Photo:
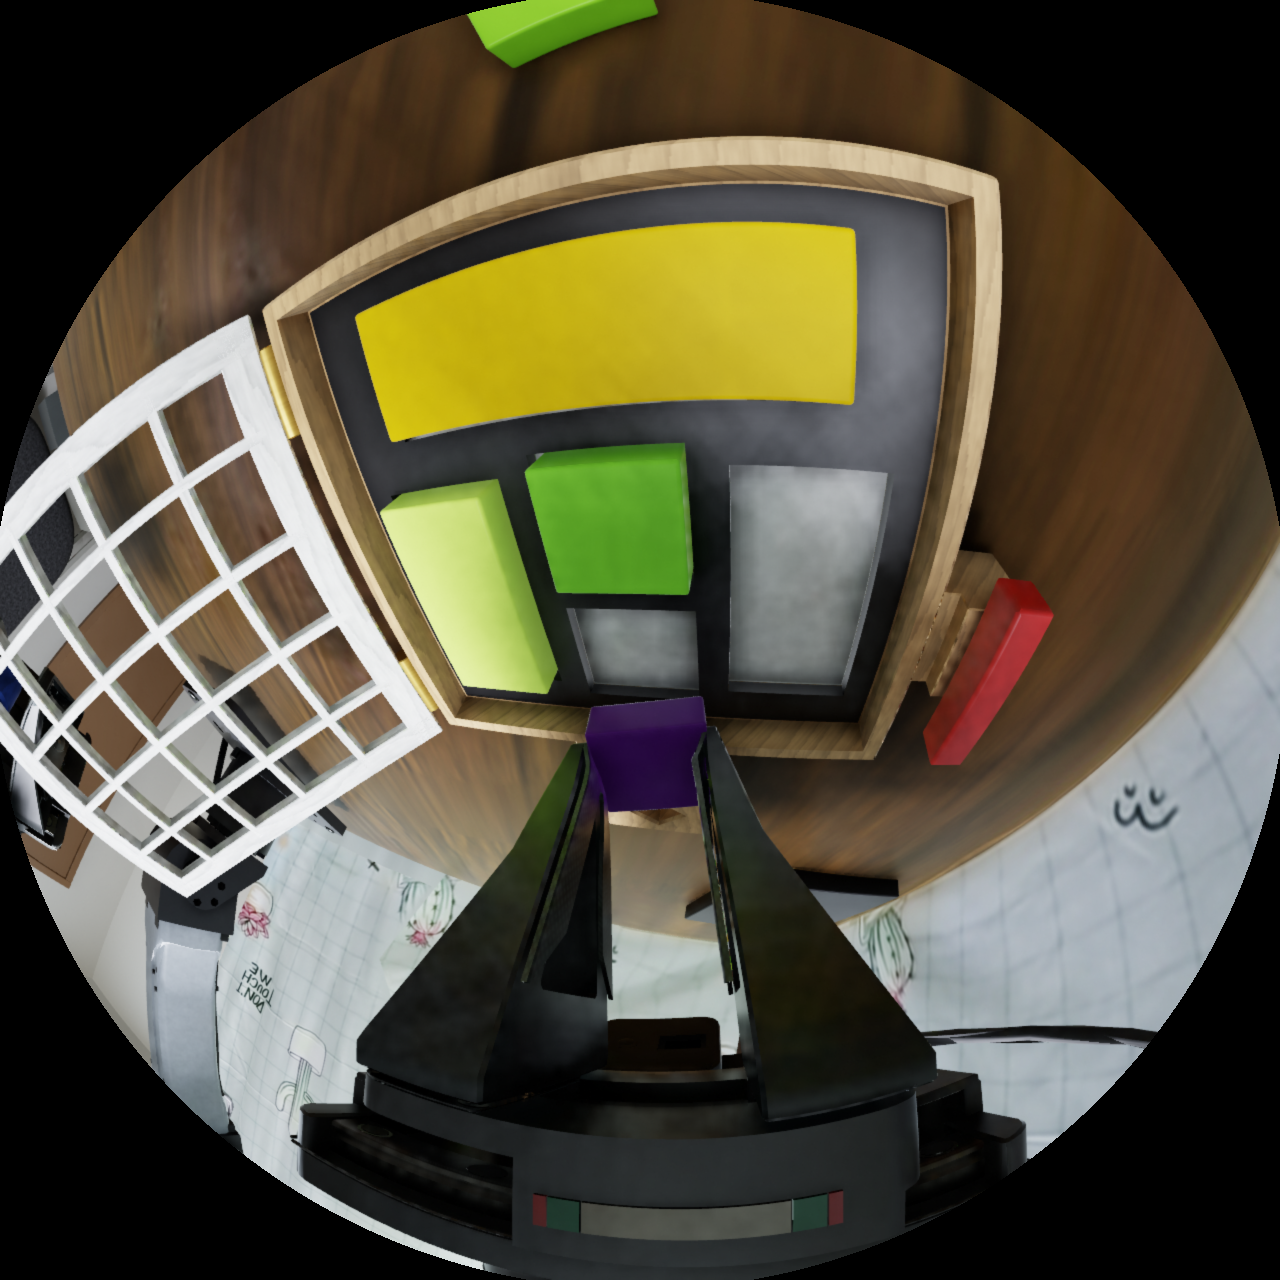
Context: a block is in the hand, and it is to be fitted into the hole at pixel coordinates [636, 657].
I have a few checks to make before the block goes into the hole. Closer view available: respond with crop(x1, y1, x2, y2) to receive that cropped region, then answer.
crop(510, 540, 770, 800)
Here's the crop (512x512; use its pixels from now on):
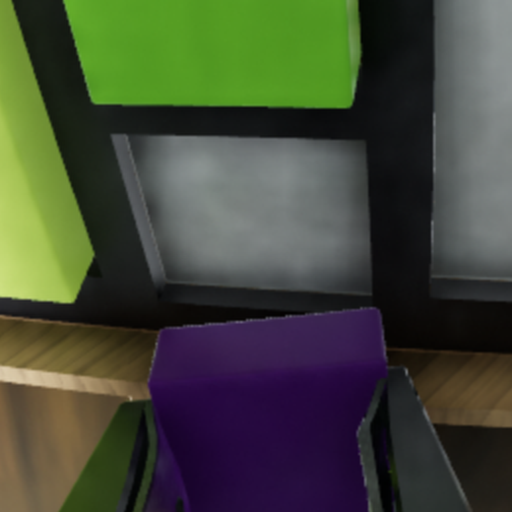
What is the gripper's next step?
Swing the block's back end 6° to the left and 17° further from the camera, pivoting on its leading end. Roll it 4° clockwise, as seen from its back end. Move the block 8.9 mm to the left and 17.7 mm nearer to the camera. Then push it straight in.
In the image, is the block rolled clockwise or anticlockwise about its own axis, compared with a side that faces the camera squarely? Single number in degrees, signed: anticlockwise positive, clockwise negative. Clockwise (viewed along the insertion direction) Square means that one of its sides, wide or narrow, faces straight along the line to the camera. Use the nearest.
9
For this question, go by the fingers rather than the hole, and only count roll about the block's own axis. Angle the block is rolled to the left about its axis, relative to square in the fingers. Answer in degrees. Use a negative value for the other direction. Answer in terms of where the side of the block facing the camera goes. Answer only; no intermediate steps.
-1
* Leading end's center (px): (282, 400)
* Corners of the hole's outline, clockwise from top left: (109, 133), (367, 139), (374, 316), (158, 301)
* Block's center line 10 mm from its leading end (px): (280, 453)
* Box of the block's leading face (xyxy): [158, 304, 393, 479]
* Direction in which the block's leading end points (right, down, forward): [0.05, -0.47, 0.88]
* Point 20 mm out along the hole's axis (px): (214, 360)
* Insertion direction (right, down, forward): [0.19, -0.68, 0.71]
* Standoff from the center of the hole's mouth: 11.4 mm
